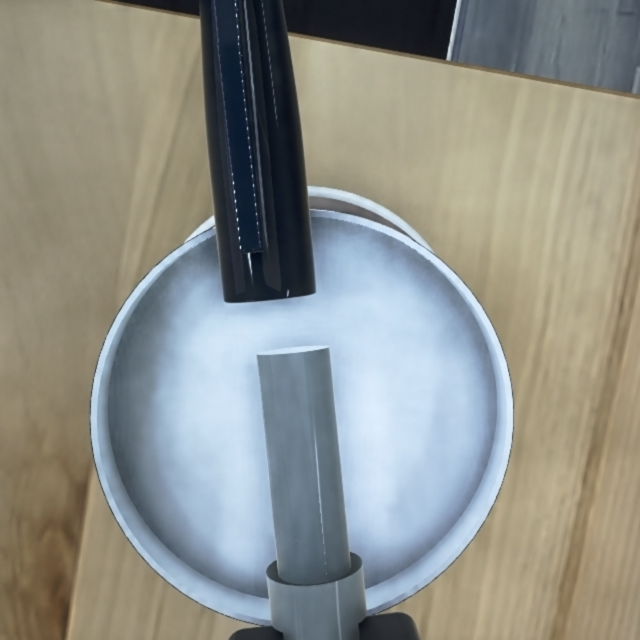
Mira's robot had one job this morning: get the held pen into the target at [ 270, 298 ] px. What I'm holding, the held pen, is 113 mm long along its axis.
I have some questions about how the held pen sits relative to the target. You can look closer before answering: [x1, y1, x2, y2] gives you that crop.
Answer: [90, 230, 470, 610]
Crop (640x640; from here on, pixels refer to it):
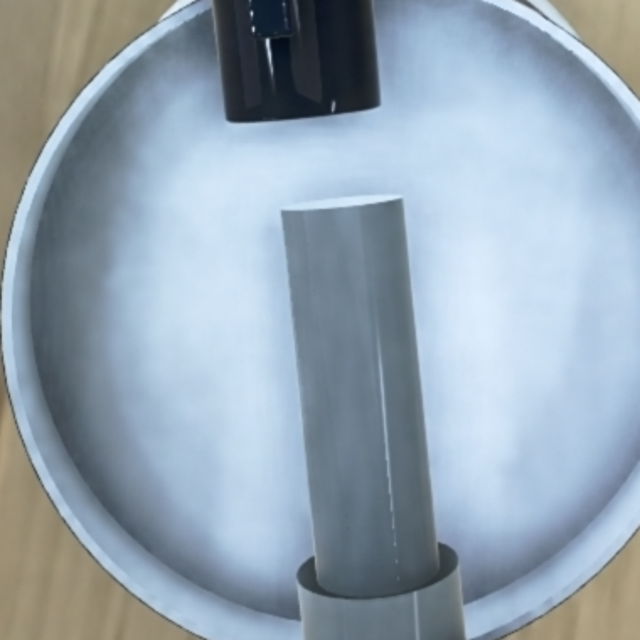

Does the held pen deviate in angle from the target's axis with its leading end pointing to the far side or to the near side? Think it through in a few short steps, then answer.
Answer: Leading end at (341, 202)
20 mm back along its center line: (368, 475)
If it were straight, that would be at (368, 472)
The difference has a component of 3.4 px to the near side
At about 4.54 px/mm, that's 3.4 / 4.54 = 0.7 mm
Its tail end leans asin(0.7 / 20) = 2° that way, so its leading end points to the far side
So: far side
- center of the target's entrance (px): (304, 115)
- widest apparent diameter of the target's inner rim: 131 px
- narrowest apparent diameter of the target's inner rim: 5 px
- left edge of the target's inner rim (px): (238, 121)
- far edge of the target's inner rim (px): (304, 112)
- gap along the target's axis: 6.1 mm
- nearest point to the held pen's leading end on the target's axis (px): (311, 192)
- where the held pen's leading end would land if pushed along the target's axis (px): (333, 117)
